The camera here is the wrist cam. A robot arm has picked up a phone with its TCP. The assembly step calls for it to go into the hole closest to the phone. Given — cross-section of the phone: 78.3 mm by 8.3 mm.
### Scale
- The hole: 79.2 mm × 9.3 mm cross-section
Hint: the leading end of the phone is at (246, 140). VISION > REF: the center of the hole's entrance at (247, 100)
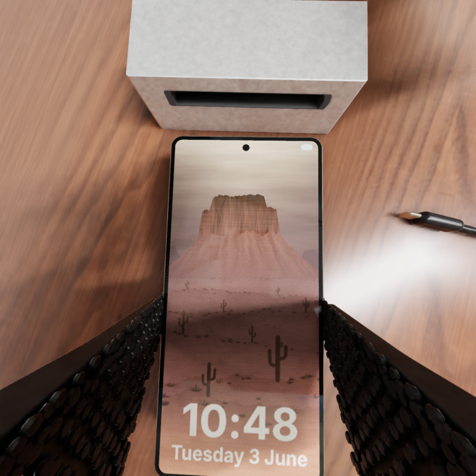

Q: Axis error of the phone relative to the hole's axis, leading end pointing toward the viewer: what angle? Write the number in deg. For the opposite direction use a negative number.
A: 0
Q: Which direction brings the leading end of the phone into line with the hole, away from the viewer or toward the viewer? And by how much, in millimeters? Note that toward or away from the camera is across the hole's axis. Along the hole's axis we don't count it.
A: toward, 2.3 mm
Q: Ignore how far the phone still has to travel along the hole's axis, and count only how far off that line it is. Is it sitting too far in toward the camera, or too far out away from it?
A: Too far out away from it
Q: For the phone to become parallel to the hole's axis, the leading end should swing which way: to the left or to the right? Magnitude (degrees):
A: right, 1°
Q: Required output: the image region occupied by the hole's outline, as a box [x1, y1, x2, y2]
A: [169, 91, 326, 108]
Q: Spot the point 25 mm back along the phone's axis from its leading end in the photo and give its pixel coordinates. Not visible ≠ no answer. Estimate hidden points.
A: (245, 186)
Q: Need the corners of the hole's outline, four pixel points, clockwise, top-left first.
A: (169, 91), (326, 94), (318, 108), (175, 105)
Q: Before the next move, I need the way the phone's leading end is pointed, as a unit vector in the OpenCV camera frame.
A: [0.03, -1.00, 0.07]
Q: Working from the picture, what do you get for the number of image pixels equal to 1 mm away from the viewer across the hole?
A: 1.5
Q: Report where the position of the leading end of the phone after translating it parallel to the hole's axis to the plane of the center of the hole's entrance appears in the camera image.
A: (247, 103)
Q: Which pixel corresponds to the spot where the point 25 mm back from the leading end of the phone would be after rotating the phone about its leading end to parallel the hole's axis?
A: (244, 186)
